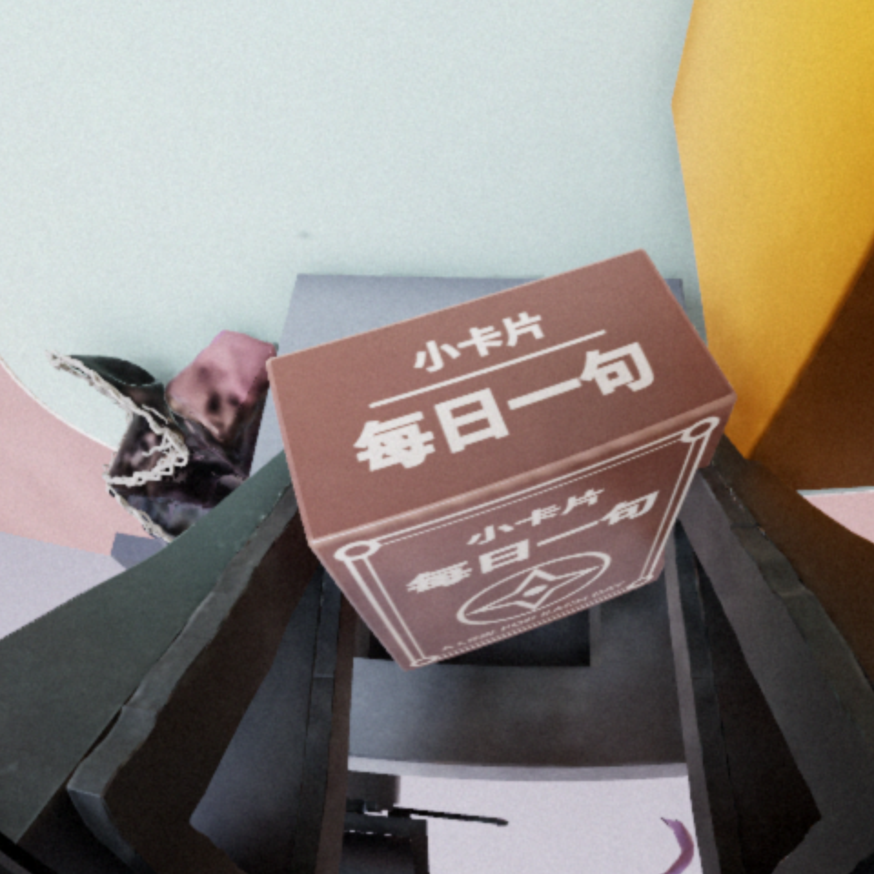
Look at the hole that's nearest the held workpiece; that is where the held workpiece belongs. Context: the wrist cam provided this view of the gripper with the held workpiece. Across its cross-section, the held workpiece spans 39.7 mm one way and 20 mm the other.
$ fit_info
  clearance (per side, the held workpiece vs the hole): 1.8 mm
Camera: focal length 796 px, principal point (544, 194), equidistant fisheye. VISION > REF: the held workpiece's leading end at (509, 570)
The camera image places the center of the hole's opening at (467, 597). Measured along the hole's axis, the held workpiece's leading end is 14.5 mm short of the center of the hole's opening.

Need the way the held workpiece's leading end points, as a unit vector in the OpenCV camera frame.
[-0.01, 0.71, 0.71]
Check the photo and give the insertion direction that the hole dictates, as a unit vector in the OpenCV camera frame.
[-0.01, 0.71, 0.71]
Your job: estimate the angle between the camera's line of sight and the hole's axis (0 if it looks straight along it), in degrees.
17 degrees
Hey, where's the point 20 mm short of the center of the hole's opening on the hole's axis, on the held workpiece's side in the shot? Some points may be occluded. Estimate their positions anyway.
(456, 559)
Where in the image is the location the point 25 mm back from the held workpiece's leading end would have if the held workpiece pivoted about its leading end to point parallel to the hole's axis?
(503, 507)
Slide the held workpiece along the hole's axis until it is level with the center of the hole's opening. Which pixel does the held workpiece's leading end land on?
(512, 596)
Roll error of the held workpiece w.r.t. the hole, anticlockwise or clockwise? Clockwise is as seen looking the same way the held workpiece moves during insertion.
Anticlockwise
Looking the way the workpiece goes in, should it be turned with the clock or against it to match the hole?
With it
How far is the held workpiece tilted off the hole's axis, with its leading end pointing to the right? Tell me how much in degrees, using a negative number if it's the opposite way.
0
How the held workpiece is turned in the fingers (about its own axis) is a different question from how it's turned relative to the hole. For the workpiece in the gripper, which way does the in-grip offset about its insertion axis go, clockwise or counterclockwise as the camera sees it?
counterclockwise
